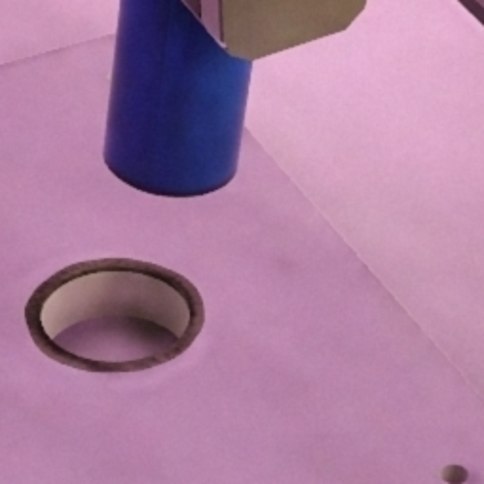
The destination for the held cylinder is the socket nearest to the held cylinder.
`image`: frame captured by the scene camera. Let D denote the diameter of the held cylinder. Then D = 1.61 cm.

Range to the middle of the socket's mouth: 38.0 cm
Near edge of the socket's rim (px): [114, 362]
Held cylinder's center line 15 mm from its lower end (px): [184, 51]
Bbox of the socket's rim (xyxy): [40, 266, 190, 361]
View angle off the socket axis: 50 degrees
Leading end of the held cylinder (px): [170, 161]
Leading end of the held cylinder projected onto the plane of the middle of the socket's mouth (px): [170, 355]

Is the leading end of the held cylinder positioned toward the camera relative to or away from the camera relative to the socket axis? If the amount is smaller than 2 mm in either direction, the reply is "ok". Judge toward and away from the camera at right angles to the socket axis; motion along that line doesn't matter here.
Toward

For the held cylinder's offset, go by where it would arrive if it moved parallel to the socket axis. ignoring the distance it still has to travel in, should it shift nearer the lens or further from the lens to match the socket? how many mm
further from the lens, 8 mm
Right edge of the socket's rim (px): [190, 313]
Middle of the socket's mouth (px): [115, 313]
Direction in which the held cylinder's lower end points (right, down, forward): [-0.10, 0.82, 0.56]

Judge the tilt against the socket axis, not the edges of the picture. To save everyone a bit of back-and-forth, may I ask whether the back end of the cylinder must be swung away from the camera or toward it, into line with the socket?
Toward

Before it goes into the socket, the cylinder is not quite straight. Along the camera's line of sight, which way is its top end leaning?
Away from the camera
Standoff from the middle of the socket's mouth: 30 mm
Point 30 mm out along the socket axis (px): [112, 118]

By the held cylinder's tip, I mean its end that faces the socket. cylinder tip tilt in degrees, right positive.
-6
